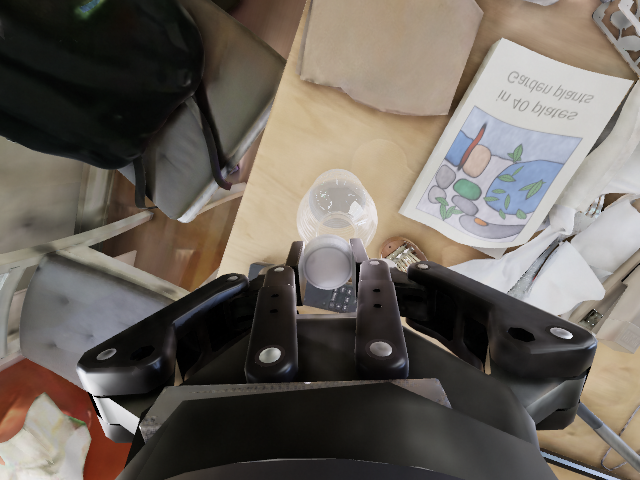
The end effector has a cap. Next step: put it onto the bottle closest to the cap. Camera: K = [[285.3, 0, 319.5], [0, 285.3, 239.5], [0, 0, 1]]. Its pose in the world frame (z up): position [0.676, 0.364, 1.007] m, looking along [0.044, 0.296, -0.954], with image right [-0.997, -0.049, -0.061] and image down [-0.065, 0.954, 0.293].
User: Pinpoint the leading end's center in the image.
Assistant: (327, 257)
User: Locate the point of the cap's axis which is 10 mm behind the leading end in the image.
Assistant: (328, 265)
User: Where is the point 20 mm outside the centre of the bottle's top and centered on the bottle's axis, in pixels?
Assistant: (336, 241)
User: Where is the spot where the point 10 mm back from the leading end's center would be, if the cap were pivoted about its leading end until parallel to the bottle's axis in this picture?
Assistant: (327, 264)
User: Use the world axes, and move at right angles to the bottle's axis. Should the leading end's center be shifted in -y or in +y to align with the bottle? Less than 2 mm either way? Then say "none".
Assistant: -y
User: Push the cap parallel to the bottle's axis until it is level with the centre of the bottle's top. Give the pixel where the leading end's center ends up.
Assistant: (329, 241)
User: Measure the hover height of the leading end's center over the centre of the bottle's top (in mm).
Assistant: 30.0 mm
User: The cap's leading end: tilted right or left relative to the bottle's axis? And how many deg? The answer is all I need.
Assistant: left, 2.6°
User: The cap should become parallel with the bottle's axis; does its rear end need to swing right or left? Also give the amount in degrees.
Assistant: left, 2.6°
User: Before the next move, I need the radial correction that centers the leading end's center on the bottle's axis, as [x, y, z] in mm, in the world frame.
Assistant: [-4.2, -6.6, 0.0]
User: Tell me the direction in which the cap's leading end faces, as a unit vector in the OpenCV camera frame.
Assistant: [0.02, -0.36, 0.93]
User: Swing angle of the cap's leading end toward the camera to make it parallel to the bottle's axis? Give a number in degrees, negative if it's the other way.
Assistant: -3.8
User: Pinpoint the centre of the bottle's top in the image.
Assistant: (336, 232)
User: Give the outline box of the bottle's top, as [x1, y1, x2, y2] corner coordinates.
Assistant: [315, 211, 357, 252]
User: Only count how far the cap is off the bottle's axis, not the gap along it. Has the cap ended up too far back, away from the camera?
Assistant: Yes
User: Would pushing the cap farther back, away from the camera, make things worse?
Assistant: Yes
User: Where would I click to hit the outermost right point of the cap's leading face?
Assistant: (353, 259)
